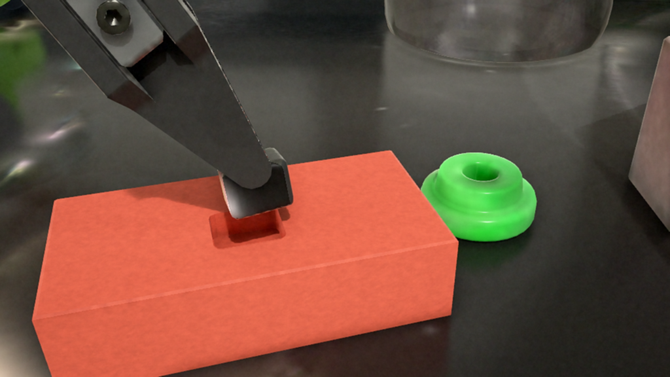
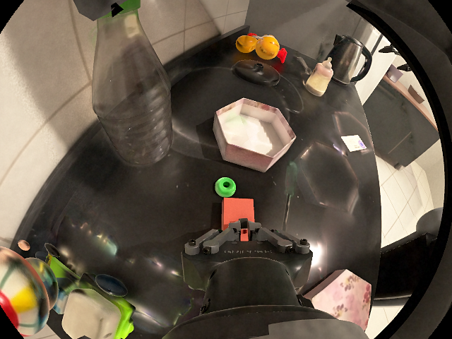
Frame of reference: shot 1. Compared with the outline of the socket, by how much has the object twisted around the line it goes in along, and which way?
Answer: Anticlockwise, 3°.
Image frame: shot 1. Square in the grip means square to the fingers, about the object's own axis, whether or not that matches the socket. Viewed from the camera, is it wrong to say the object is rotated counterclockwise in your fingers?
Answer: No
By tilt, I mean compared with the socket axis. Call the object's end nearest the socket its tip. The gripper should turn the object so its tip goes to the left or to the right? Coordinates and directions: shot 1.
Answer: So the tip goes to the left.
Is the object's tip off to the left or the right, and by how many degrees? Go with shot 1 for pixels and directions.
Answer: The right, 6°
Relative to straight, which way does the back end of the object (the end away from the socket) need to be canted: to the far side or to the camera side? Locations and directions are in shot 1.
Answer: Camera side
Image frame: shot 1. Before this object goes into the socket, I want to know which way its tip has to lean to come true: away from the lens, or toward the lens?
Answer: Away from the lens
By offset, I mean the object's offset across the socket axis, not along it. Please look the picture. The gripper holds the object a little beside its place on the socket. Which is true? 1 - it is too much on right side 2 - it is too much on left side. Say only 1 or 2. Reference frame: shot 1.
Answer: 1
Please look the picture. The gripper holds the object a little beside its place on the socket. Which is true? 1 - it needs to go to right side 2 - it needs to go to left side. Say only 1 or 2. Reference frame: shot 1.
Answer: 2
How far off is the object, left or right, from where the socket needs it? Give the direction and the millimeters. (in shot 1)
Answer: 3.4 mm right
